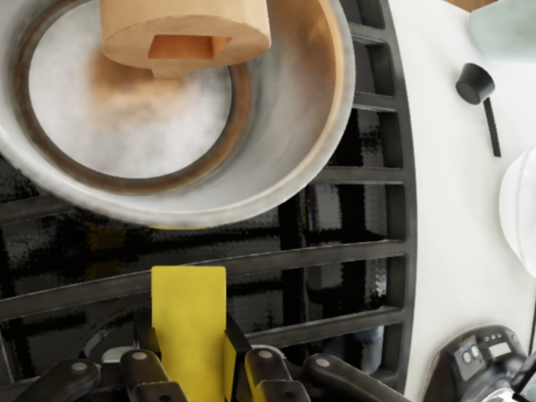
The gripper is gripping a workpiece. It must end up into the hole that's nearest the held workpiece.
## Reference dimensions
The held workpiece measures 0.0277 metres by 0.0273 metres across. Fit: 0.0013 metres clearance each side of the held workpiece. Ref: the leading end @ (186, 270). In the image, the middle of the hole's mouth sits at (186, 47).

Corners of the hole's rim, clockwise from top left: (154, 34), (233, 37), (213, 59), (146, 58)
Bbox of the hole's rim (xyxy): [146, 34, 233, 59]
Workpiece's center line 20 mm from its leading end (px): (186, 320)
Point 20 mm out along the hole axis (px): (190, 91)
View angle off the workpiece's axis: 82.8°
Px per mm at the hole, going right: 2.5
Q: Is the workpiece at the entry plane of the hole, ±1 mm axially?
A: No
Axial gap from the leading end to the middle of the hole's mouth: 93.7 mm
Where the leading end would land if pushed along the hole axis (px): (172, 39)
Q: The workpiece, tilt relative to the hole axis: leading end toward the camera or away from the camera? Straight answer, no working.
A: Away
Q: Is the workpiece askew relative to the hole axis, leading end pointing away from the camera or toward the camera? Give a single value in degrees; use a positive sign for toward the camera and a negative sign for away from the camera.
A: -17.2
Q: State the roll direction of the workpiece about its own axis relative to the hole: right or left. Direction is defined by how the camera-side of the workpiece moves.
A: Left
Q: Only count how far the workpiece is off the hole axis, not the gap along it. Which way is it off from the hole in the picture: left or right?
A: Left
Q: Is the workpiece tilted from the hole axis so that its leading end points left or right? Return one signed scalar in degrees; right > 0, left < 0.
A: 0.7
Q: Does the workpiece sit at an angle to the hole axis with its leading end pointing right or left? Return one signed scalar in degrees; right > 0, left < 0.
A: 0.7
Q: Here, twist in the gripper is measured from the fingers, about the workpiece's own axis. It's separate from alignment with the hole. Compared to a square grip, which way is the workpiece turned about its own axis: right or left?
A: Left
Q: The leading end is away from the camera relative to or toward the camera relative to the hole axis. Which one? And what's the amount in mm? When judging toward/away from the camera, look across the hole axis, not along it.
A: 11.1 mm toward
